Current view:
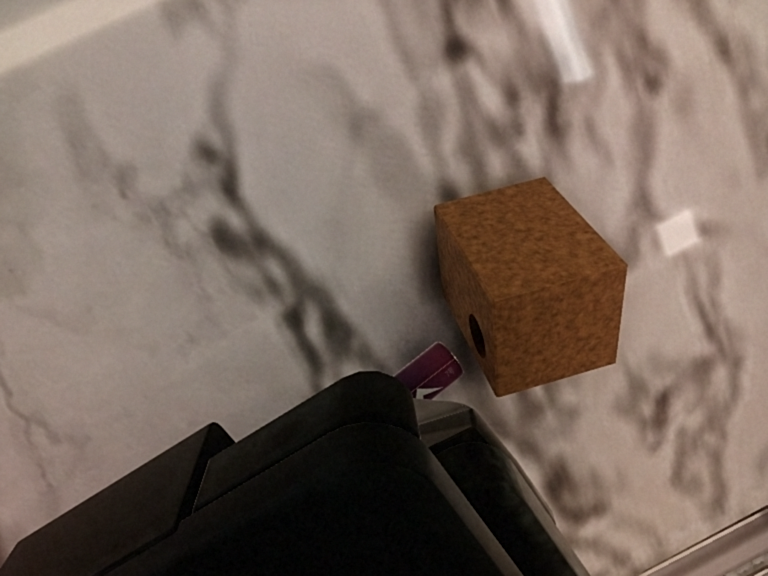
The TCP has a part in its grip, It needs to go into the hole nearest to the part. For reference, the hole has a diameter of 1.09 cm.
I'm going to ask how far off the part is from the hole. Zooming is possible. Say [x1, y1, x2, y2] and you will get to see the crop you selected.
[380, 270, 510, 400]
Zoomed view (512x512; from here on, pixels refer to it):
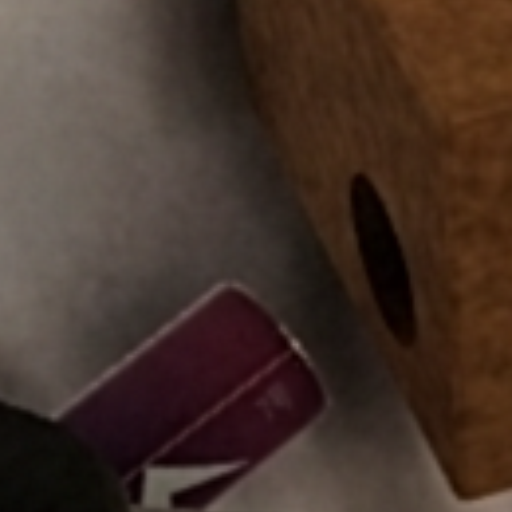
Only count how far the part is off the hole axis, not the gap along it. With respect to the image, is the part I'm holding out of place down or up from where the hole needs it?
down
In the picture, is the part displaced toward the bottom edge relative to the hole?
Yes
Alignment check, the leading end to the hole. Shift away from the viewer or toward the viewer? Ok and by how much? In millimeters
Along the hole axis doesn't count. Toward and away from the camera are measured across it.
toward, 8 mm
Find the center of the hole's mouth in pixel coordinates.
(382, 261)
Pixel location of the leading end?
(284, 339)
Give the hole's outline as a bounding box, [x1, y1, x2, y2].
[350, 173, 415, 349]
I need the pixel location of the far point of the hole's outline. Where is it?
(363, 267)
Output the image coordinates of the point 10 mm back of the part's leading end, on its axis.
(158, 439)
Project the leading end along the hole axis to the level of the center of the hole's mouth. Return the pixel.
(368, 315)
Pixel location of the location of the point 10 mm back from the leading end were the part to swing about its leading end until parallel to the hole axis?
(130, 383)
